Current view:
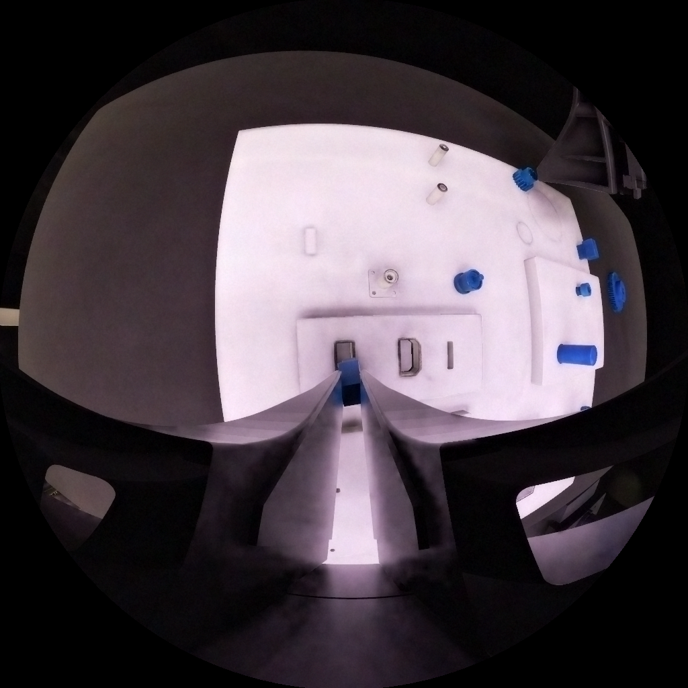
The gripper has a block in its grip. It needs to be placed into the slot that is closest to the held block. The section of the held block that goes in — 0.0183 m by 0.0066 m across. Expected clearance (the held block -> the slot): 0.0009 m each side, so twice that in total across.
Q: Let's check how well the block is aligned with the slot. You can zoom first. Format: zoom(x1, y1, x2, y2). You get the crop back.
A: zoom(300, 310, 400, 410)
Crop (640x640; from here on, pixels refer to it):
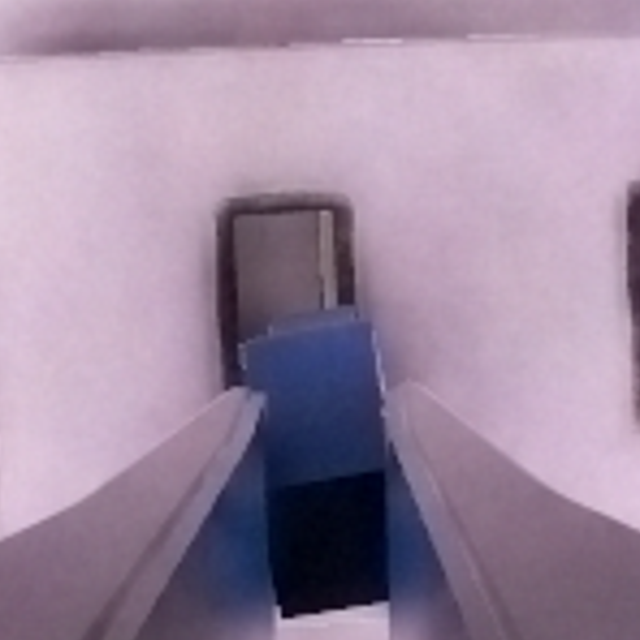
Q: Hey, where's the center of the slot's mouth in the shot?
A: (289, 332)
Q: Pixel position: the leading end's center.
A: (332, 415)
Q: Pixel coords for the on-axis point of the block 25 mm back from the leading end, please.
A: (334, 539)
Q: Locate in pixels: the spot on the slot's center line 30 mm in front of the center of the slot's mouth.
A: (347, 374)
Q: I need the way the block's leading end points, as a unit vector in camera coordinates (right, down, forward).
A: [0.03, -0.21, 0.98]
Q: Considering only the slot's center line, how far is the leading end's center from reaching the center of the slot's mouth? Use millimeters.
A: Hard to tell from nearly end-on: probably 0 to 11 mm. A side view would help.
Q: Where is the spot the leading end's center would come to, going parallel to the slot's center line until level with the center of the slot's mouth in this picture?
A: (326, 410)
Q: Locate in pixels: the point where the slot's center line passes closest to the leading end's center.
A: (294, 336)
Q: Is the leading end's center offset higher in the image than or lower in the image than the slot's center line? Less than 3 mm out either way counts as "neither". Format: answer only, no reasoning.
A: lower
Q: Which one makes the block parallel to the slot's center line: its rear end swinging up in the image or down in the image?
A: up
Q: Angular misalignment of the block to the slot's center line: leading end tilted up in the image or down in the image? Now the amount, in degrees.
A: up, 11°
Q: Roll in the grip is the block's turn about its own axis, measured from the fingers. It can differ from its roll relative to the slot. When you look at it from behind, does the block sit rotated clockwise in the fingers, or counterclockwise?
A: counterclockwise
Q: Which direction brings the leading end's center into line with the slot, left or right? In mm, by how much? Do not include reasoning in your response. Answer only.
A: left, 3 mm
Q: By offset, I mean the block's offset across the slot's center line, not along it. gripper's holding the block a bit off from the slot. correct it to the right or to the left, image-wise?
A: to the left
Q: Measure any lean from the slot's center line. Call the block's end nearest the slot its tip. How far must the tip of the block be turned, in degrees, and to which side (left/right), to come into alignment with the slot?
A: 8 degrees, left
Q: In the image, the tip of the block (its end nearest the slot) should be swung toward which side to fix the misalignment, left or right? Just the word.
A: left
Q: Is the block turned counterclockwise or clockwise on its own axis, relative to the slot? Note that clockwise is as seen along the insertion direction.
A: counterclockwise
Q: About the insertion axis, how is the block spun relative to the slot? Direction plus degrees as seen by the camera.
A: CCW 9°
